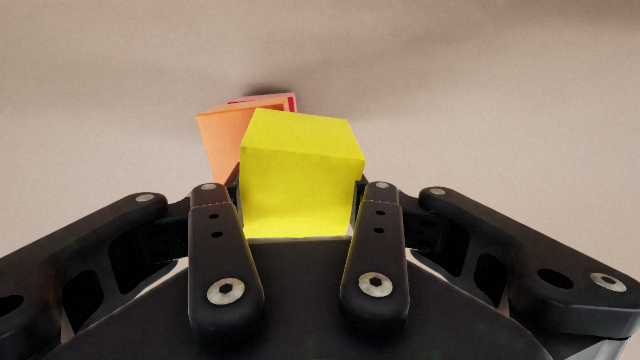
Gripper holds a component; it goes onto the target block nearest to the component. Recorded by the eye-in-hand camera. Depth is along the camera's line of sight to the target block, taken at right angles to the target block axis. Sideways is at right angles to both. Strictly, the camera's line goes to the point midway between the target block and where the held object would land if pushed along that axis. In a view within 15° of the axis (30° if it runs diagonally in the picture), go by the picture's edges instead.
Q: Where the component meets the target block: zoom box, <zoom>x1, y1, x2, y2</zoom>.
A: <zoom>110, 0, 460, 350</zoom>
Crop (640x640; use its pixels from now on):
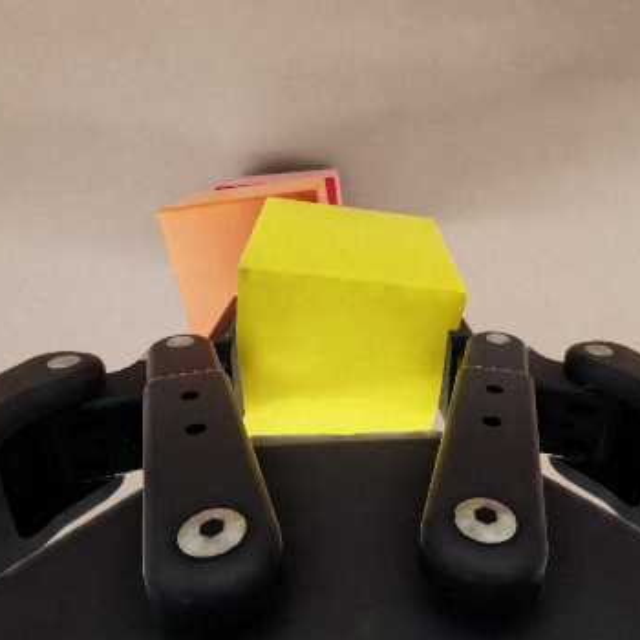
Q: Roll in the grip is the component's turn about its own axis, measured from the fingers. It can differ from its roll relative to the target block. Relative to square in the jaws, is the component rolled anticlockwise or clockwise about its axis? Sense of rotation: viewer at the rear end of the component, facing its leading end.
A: Clockwise
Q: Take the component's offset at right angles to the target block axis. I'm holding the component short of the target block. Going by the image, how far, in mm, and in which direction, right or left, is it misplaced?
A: 26.8 mm, right
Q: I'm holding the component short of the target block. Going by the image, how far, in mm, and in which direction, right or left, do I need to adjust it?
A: 26.8 mm, left
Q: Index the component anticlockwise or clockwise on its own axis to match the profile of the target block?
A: Anticlockwise
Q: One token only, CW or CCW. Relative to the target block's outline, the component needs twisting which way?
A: CCW
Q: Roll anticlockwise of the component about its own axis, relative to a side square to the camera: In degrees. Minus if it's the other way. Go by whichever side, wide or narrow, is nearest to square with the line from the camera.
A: -7
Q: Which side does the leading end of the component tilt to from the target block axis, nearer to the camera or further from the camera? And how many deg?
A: 9° nearer
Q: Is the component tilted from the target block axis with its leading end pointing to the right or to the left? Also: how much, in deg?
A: 4° left
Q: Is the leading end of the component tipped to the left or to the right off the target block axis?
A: Left
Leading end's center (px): (342, 282)
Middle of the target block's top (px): (253, 277)
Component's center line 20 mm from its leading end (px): (342, 313)
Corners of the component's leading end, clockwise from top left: (266, 195), (433, 217), (404, 353), (261, 340)
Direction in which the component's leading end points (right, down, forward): [-0.07, -0.52, 0.85]
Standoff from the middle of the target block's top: 6.2 mm
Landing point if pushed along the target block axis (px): (342, 276)
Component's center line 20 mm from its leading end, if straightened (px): (341, 302)
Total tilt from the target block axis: 10°
